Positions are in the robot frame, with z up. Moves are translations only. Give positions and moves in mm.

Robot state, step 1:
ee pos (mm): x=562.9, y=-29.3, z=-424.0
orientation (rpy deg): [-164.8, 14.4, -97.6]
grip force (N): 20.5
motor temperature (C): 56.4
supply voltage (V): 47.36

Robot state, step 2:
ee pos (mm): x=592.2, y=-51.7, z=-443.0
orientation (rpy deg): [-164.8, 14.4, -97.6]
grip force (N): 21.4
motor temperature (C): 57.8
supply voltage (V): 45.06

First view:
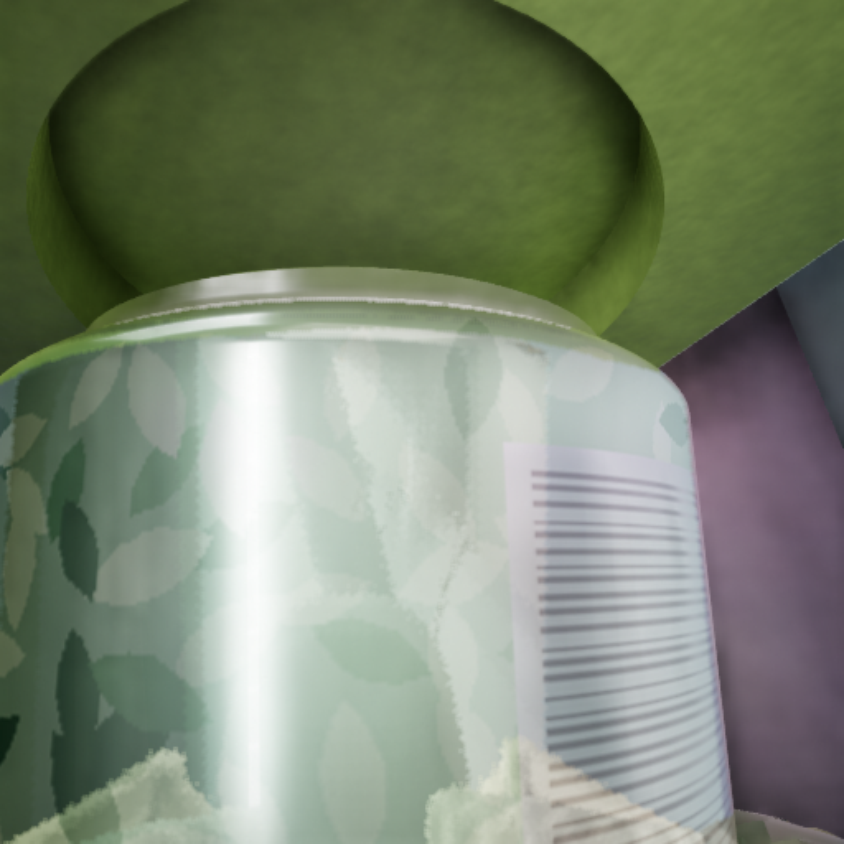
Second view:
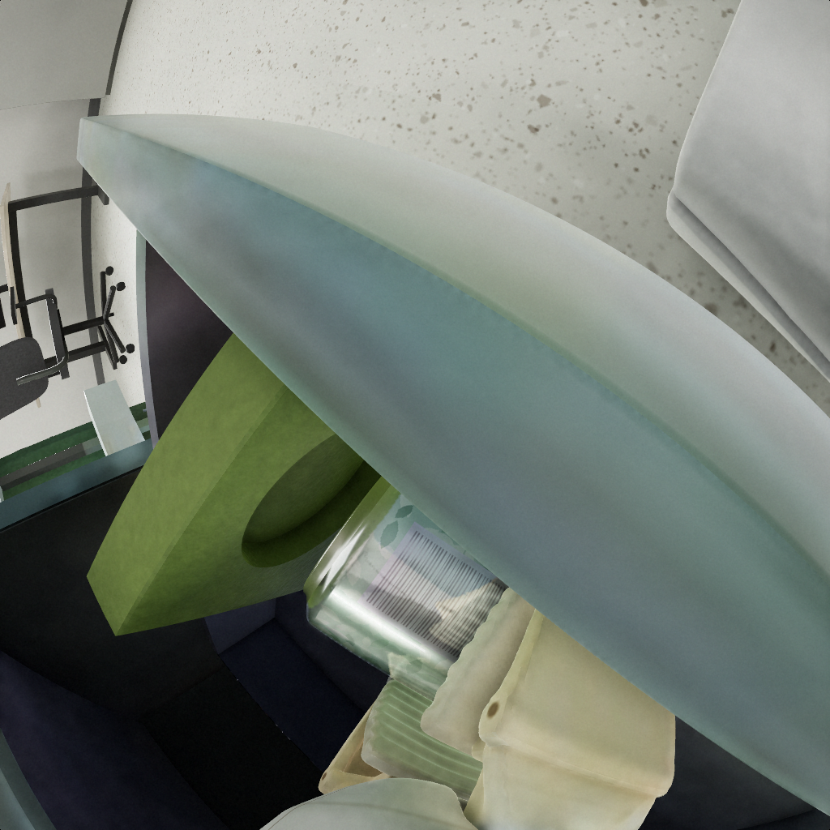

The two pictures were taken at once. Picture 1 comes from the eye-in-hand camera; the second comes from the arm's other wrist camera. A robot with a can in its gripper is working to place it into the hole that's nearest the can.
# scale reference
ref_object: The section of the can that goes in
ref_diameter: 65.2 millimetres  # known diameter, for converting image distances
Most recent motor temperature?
57.8 C
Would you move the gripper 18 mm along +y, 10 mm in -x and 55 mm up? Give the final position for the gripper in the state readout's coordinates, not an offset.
x=582.2, y=-33.7, z=-388.0
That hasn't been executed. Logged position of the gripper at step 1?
x=562.9, y=-29.3, z=-424.0
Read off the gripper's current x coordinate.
592.2
